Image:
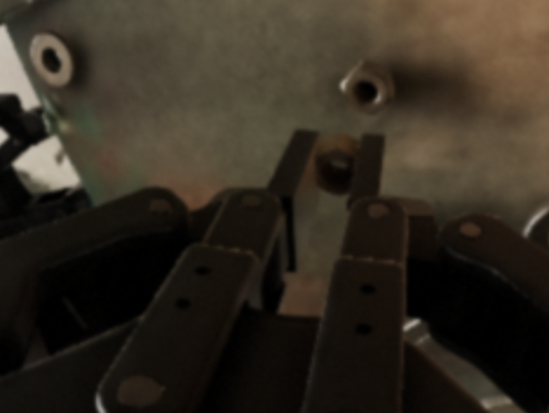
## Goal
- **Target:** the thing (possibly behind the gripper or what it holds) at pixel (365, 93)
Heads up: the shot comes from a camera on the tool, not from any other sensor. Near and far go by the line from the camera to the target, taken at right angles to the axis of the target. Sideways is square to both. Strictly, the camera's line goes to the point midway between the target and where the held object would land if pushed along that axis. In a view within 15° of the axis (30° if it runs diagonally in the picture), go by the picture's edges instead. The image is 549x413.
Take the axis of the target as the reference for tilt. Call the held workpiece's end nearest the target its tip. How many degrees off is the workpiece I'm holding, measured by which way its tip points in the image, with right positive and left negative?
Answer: -8°
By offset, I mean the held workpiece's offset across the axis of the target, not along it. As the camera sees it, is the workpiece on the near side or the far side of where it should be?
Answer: the far side
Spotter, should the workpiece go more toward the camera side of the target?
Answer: Yes
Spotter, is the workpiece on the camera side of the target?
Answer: No
